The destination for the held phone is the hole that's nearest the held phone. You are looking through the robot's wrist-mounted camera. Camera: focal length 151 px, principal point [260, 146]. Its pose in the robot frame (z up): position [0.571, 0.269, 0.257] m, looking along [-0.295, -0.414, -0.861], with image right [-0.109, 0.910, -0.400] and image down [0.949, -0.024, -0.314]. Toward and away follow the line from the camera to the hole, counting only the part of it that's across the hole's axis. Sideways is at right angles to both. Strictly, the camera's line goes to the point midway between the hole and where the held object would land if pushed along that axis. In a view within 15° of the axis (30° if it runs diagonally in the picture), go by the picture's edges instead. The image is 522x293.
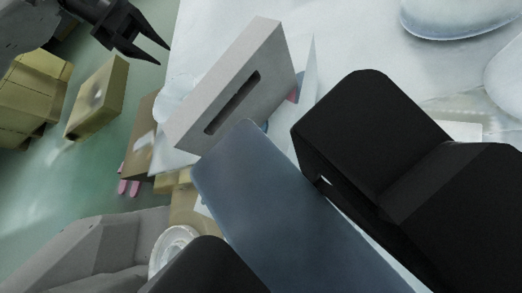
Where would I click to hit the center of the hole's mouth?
[232, 104]
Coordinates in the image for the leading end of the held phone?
[217, 144]
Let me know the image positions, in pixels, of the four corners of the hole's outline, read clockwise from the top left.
[256, 68], [261, 78], [211, 136], [202, 131]
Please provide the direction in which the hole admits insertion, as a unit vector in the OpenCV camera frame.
[-0.64, -0.58, 0.51]
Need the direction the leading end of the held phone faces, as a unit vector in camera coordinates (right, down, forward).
[-0.62, -0.69, 0.36]
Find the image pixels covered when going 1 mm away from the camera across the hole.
0.9
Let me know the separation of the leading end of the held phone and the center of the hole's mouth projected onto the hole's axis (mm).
20.5 mm
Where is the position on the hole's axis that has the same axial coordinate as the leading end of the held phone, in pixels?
[245, 114]
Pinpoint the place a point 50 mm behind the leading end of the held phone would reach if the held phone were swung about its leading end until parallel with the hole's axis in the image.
[252, 185]
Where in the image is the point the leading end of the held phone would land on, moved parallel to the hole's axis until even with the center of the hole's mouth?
[206, 131]
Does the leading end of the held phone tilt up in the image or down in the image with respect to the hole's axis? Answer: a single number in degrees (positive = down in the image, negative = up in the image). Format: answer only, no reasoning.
-4
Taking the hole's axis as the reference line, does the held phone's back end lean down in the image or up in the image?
Down
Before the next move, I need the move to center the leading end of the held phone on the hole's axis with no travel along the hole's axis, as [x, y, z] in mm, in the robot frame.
[-27.2, 22.2, -2.6]
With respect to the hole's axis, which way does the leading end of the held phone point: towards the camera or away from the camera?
Towards
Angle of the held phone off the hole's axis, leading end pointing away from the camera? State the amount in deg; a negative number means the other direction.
-9
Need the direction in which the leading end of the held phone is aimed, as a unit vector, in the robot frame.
[-0.70, -0.70, 0.15]
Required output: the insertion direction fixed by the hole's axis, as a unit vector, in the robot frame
[-0.63, -0.77, 0.00]
